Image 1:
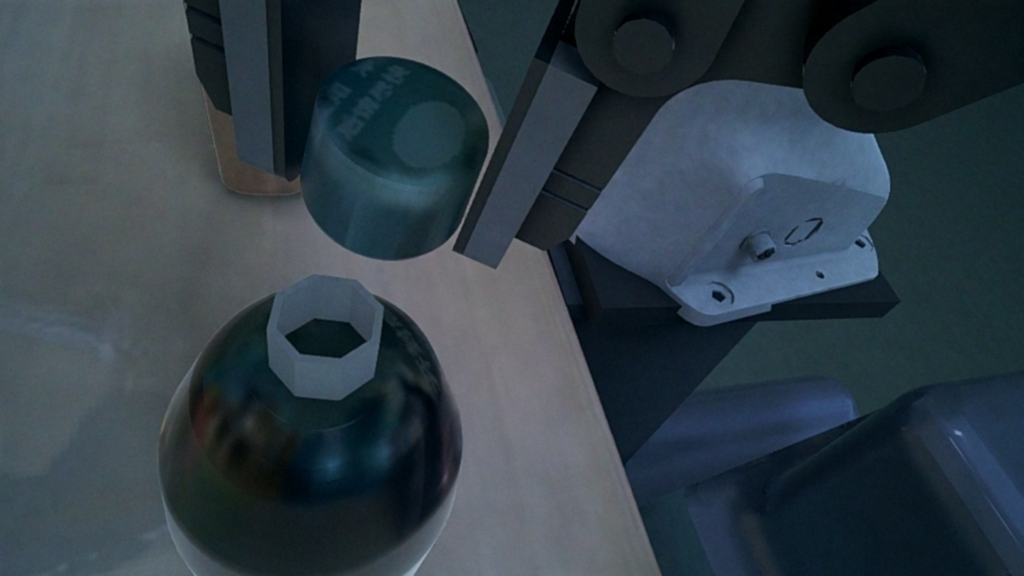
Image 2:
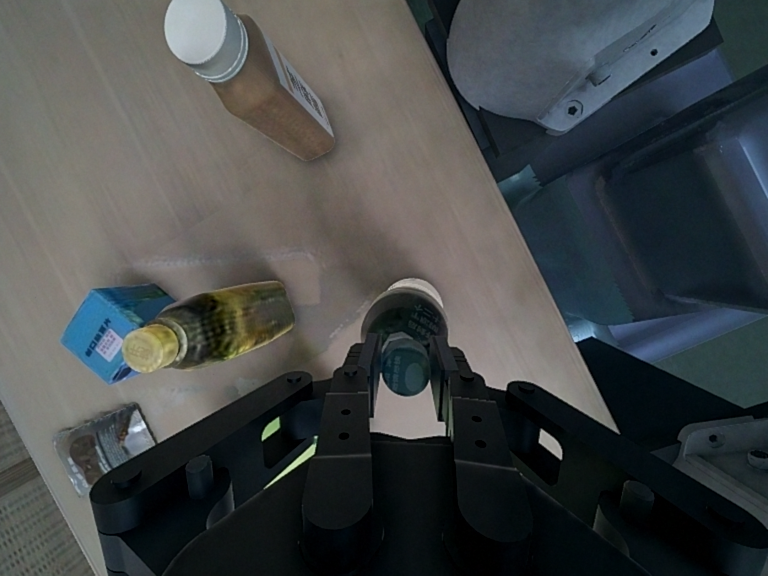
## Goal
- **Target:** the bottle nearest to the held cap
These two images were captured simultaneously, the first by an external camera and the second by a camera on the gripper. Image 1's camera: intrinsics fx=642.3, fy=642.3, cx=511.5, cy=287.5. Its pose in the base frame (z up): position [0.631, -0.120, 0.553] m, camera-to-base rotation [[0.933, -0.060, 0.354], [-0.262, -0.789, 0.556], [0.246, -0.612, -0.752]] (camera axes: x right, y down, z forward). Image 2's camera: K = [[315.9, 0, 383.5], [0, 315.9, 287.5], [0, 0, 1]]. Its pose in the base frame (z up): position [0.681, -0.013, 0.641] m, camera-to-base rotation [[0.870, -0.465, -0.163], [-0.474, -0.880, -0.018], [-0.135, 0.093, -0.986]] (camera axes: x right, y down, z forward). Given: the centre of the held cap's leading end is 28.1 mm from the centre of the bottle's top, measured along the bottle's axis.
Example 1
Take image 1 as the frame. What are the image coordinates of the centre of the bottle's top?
(327, 317)

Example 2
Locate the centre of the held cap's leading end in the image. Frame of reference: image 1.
(384, 196)

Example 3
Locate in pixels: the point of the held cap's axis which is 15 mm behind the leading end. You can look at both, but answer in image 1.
(406, 117)

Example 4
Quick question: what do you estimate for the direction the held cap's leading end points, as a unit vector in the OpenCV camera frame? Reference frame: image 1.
[-0.33, 0.55, 0.77]

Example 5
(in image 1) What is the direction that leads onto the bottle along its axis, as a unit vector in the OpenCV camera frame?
[-0.25, 0.61, 0.75]

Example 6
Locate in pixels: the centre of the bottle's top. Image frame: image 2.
(398, 352)

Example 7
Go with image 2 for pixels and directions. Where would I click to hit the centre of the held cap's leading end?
(404, 361)

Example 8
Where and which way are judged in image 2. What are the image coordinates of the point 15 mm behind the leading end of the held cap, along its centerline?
(405, 373)

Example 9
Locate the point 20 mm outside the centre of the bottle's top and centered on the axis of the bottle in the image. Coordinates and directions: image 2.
(394, 363)

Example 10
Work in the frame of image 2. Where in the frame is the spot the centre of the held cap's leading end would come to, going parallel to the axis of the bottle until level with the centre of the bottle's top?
(408, 345)

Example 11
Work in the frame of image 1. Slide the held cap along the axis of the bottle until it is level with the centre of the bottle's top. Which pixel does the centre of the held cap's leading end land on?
(369, 310)

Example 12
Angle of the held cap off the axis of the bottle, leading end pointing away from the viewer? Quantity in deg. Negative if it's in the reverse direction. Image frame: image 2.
-1

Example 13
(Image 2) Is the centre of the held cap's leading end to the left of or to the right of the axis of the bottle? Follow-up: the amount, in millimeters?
right, 4.7 mm

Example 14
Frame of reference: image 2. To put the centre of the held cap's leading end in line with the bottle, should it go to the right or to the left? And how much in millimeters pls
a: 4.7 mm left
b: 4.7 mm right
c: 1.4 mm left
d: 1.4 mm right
a

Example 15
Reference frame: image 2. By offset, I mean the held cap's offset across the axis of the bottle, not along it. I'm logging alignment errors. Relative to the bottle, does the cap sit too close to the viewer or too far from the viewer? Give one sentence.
It sits too close to the viewer.

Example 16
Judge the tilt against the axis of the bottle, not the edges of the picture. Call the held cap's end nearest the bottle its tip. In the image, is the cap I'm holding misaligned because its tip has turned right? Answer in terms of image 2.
No

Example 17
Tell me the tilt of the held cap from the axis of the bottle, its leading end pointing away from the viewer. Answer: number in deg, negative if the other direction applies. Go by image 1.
4

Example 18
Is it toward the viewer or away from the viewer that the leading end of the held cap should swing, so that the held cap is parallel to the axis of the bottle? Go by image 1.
toward
